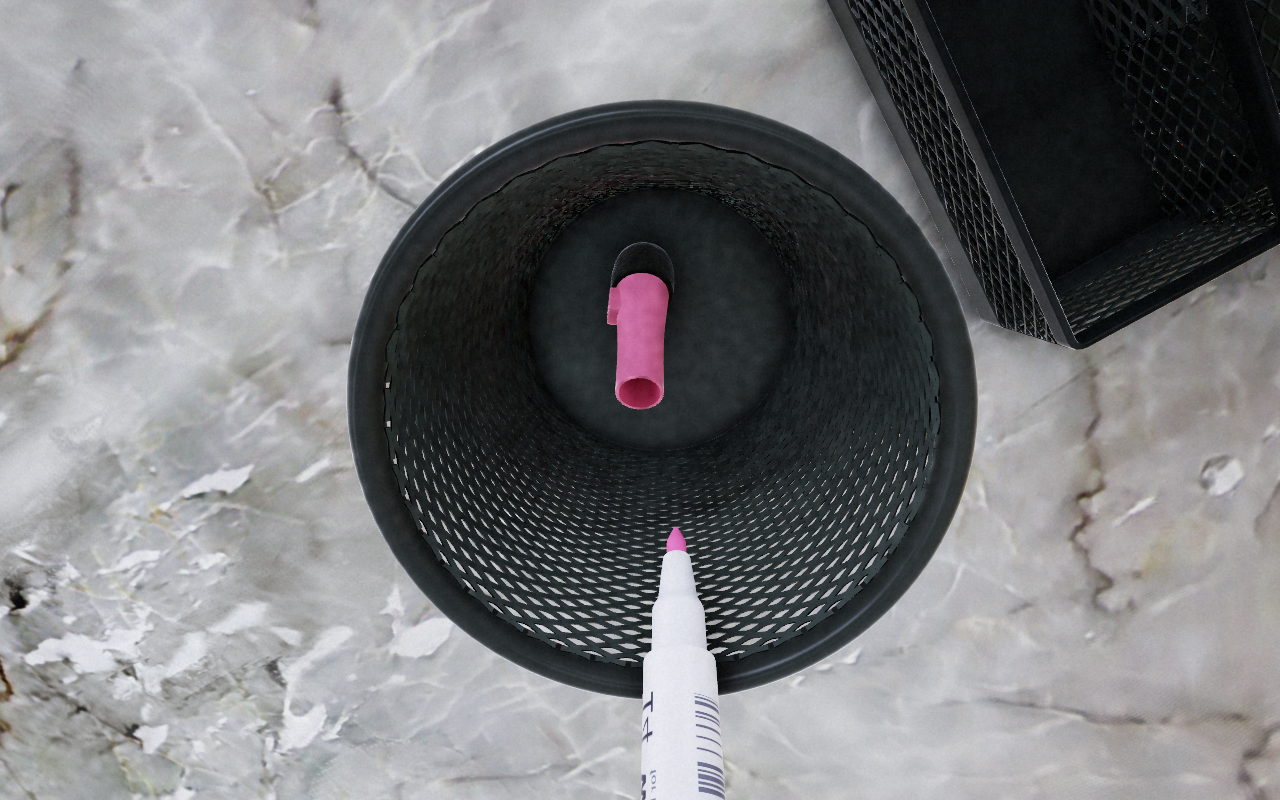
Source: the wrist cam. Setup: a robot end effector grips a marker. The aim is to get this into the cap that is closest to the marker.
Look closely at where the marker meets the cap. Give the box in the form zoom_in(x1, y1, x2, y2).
zoom_in(480, 340, 920, 780)
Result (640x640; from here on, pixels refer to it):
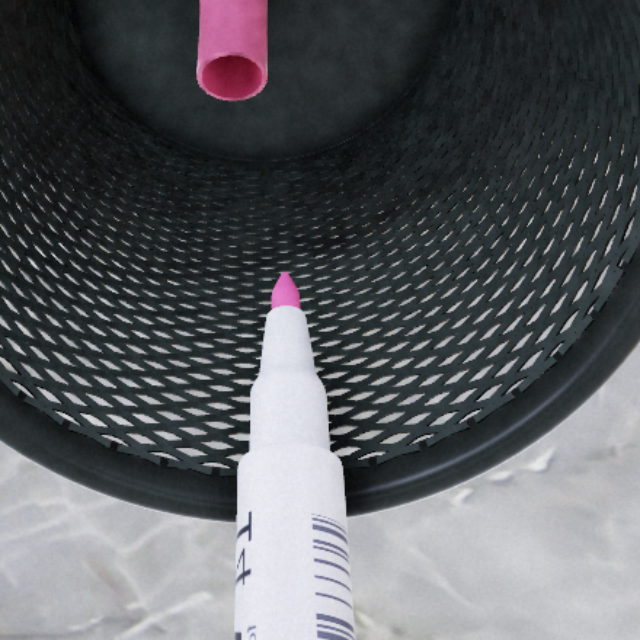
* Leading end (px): [285, 273]
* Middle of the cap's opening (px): [232, 77]
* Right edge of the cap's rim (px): [262, 77]
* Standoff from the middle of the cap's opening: 34 mm
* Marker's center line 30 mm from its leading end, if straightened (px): [293, 534]
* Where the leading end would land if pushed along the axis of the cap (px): [278, 76]
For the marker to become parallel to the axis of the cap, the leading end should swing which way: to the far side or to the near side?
Near side
